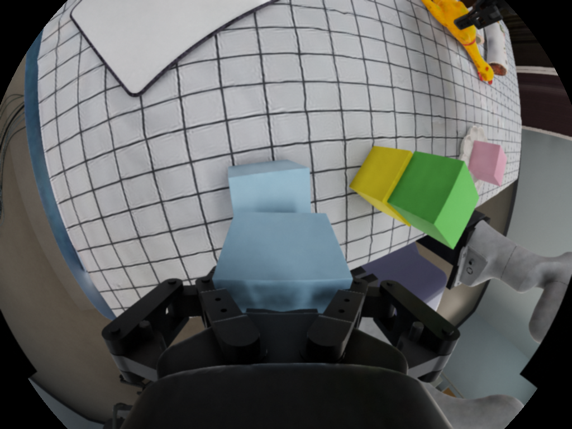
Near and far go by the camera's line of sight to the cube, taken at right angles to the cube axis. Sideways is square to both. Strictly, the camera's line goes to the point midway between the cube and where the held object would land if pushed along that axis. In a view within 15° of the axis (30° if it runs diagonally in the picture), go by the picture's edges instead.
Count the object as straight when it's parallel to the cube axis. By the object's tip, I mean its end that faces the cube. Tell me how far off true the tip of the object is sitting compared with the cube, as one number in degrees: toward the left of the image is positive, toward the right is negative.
-15.0°

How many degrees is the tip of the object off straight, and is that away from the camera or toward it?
1.7°, toward the camera

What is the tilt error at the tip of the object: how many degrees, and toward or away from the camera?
1.7° toward the camera

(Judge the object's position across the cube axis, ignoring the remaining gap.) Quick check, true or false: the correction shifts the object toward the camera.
True

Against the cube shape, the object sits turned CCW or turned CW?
CW
